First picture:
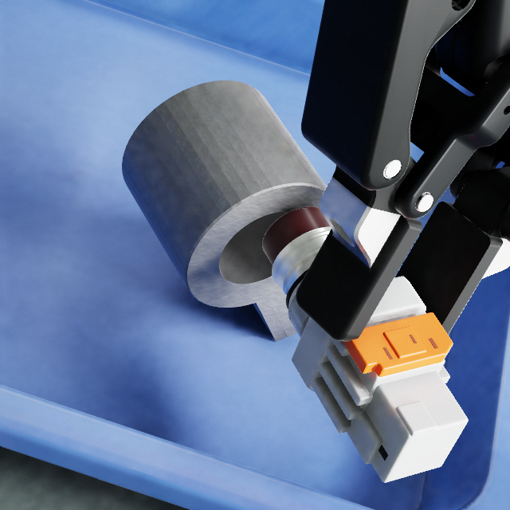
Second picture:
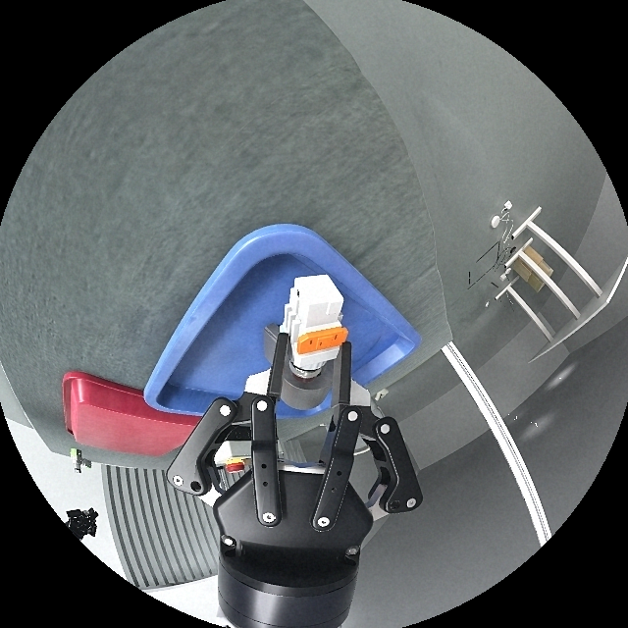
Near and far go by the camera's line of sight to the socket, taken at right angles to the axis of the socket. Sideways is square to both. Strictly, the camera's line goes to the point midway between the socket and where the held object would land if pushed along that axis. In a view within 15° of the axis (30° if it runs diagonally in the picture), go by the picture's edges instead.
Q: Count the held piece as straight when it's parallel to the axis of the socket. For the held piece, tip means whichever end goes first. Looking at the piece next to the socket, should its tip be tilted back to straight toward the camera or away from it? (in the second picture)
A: Its tip should be tilted back away from the camera.
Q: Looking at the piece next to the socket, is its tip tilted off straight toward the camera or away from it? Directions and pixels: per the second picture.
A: Its tip is tilted off toward the camera.
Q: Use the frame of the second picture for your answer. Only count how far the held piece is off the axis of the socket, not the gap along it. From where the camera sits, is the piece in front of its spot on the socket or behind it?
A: in front
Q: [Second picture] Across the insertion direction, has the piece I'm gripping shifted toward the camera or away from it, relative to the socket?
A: It has shifted toward the camera.
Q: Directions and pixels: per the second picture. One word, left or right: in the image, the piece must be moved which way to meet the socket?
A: right
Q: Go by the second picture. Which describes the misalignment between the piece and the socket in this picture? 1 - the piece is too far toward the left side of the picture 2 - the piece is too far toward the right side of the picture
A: 1
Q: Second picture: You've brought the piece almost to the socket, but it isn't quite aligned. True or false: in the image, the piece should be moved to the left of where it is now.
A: False
